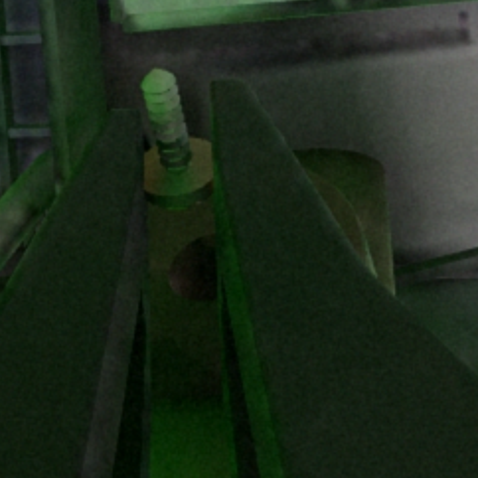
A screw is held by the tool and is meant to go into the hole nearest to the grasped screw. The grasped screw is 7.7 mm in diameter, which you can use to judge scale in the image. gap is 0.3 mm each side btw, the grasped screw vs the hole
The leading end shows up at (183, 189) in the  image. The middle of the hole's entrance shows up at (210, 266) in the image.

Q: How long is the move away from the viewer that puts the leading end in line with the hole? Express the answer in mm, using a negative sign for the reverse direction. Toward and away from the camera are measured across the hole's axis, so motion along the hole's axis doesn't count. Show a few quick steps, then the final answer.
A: Leading end at (183, 189), hole at (210, 266)
Gap along the axis ≈ 13.1 mm
Pushed straight in, it lands at (221, 295)
Its miss has a component of 31.3 px toward the viewer
Scale that way ≈ 7.75 px/mm
Offset = 31.3 / 7.75 = 4.0 mm
So: +4.0
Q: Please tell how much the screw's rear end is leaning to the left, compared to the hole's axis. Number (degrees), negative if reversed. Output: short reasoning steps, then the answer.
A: Leading end at (183, 189)
10 mm back along its center line: (161, 97)
If it were straight, that would be at (151, 101)
The difference has a component of 10.7 px to the right
At about 11.62 px/mm, that's 10.7 / 11.62 = 0.9 mm
Its rear end leans asin(0.9 / 10) = 5° that way, so its leading end points to the left
So: -5
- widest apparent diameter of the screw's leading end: 87 px
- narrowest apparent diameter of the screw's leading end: 56 px
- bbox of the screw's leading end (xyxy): [140, 160, 226, 219]
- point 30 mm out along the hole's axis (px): (119, 13)
